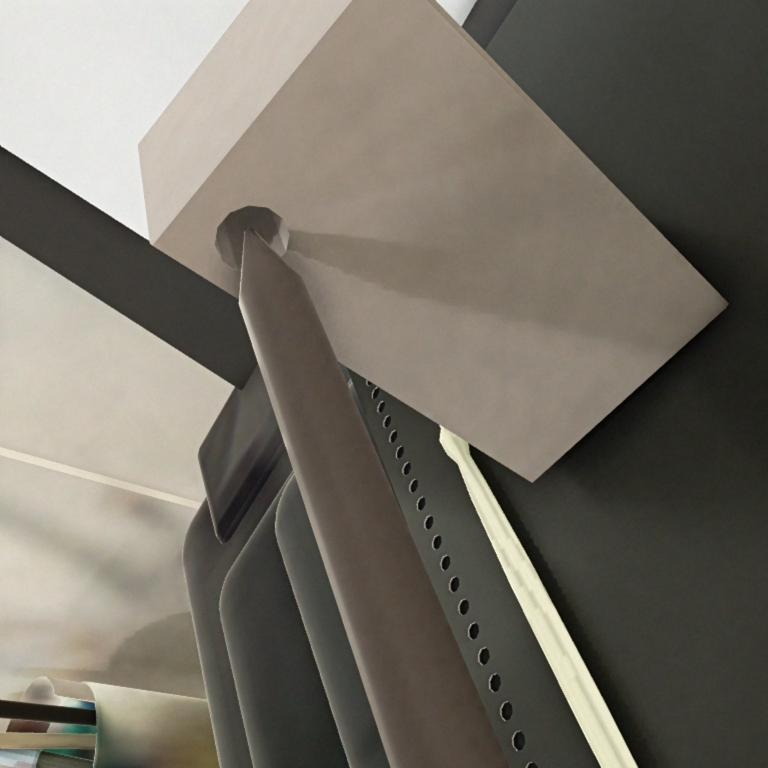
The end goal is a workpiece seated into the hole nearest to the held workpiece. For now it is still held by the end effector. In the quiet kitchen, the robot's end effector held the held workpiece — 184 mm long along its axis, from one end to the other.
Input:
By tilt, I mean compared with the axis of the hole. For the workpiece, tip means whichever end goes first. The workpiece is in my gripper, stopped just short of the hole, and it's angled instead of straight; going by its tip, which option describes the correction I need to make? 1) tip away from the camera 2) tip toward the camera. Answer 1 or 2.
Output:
1
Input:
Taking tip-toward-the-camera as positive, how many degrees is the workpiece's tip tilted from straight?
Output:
7 degrees
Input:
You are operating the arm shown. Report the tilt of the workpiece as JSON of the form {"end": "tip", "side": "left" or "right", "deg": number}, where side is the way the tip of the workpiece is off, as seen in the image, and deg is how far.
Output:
{"end": "tip", "side": "left", "deg": 2}
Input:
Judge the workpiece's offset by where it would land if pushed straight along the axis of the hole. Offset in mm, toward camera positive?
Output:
1.8 mm
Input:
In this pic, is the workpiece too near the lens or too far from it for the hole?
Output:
Too near
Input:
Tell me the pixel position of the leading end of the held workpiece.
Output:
x=248, y=229
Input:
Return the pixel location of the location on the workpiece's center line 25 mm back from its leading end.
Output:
x=294, y=351
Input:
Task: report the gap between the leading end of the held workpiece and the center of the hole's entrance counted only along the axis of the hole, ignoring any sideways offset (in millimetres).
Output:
0.5
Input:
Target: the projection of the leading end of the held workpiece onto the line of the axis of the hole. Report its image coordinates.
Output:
x=253, y=241
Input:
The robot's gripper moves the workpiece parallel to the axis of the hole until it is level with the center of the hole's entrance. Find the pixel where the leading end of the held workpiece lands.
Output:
x=247, y=228
